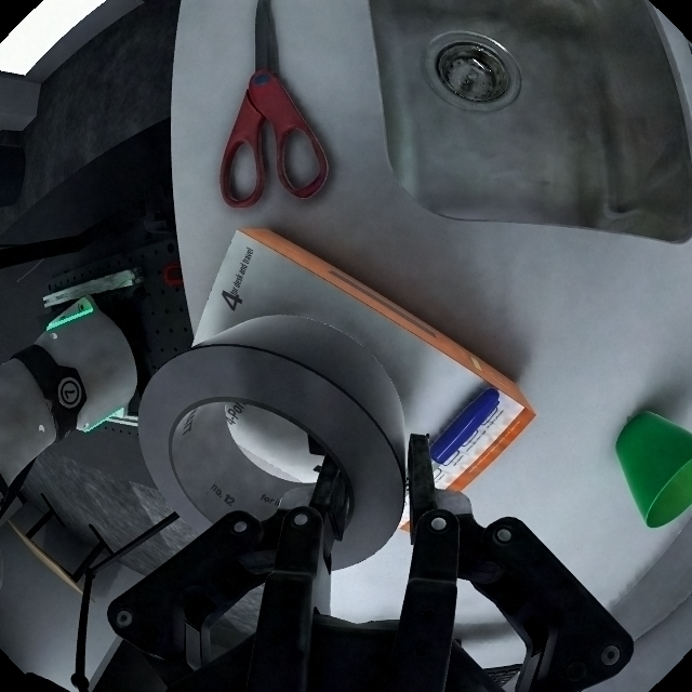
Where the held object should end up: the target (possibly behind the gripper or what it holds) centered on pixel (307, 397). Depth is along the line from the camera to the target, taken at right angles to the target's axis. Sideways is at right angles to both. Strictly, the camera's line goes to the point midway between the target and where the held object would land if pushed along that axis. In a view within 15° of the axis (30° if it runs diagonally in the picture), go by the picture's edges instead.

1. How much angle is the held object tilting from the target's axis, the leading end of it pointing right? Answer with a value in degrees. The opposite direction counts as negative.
2

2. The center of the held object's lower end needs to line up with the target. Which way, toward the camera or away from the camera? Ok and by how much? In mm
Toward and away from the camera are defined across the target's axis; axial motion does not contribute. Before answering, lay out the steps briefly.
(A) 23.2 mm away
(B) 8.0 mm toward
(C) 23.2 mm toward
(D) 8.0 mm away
Leading end at (290, 426), target at (307, 397)
Gap along the axis ≈ 19.9 mm
Pushed straight on, it lands at (300, 407)
Its miss has a component of 11.6 px away from the camera
Scale that way ≈ 1.45 px/mm
Offset = 11.6 / 1.45 = 8.0 mm
Final answer: B

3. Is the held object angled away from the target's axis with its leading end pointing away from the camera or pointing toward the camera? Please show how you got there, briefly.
Leading end at (290, 426)
50 mm back along its center line: (252, 488)
If it were straight, that would be at (253, 494)
The difference has a component of 4.4 px toward the camera
At about 1.45 px/mm, that's 4.4 / 1.45 = 3.0 mm
Its rear end leans asin(3.0 / 50) = 3° that way, so its leading end points away from the camera
Final answer: away

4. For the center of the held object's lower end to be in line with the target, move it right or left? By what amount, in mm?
0.6 mm right

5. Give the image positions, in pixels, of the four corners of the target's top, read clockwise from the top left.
(236, 228), (488, 381), (364, 513), (174, 402)

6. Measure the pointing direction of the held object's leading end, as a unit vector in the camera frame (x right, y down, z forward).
[0.15, -0.28, 0.95]

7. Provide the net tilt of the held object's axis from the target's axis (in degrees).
4
